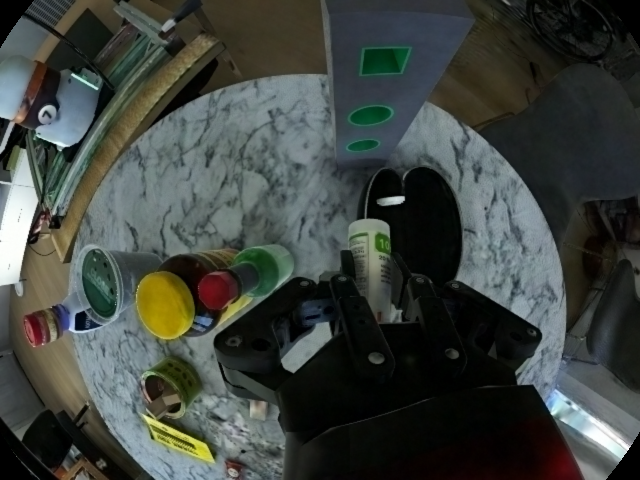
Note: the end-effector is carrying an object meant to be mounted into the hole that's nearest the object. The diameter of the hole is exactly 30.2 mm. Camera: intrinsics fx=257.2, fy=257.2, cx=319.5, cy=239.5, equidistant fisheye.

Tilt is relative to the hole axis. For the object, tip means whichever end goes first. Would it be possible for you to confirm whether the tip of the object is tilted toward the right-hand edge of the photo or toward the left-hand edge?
It is tilted toward the right-hand edge.

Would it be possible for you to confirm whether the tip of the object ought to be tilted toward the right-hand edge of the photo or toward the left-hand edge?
It ought to be tilted toward the left-hand edge.

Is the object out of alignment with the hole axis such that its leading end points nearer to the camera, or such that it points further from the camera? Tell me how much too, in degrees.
further, 26.5°
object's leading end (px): (369, 228)
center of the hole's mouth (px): (370, 116)
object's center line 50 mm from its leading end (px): (368, 300)
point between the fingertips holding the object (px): (367, 264)
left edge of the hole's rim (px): (350, 119)
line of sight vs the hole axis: 65.0°
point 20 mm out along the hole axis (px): (375, 141)
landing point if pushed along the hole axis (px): (351, 121)
